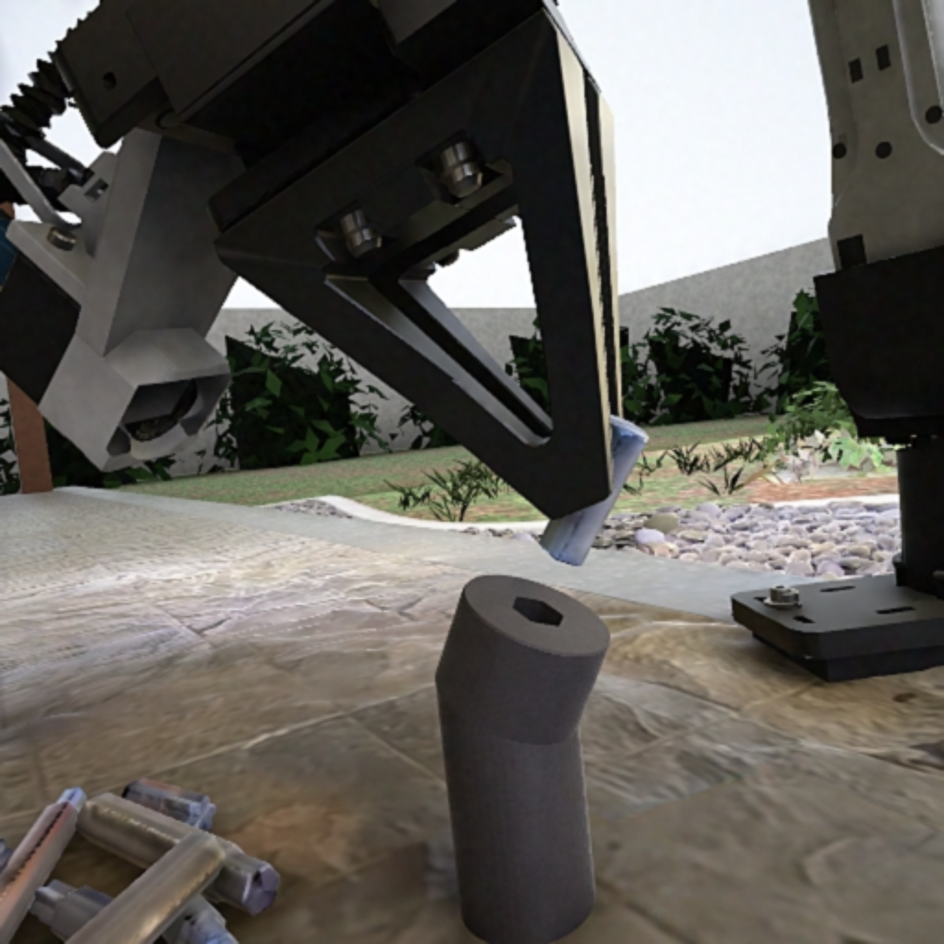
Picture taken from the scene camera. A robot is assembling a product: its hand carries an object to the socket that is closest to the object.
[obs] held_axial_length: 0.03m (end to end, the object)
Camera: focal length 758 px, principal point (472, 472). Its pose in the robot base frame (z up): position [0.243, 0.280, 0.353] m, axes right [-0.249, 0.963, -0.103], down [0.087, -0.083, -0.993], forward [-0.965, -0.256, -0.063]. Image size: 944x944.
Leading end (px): (560, 552)
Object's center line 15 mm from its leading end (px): (592, 490)
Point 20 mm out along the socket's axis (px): (568, 525)
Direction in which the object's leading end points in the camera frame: [-0.39, 0.86, 0.32]
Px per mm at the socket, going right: 4.8
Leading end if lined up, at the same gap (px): (558, 551)
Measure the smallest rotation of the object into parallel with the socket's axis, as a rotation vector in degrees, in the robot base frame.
[7, -3, 1]
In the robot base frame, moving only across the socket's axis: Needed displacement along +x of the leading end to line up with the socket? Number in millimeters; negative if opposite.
-0.3
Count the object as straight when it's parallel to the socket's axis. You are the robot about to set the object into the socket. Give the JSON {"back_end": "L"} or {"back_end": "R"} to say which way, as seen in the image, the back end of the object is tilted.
{"back_end": "R"}
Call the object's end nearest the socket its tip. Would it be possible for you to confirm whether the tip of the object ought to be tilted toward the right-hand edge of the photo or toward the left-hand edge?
It ought to be tilted toward the right-hand edge.
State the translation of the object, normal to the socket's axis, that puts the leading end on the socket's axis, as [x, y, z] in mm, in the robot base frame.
[-0.3, -0.4, 0.2]
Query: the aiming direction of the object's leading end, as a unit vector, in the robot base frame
[-0.14, -0.53, -0.84]
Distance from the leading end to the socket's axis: 0.6 mm
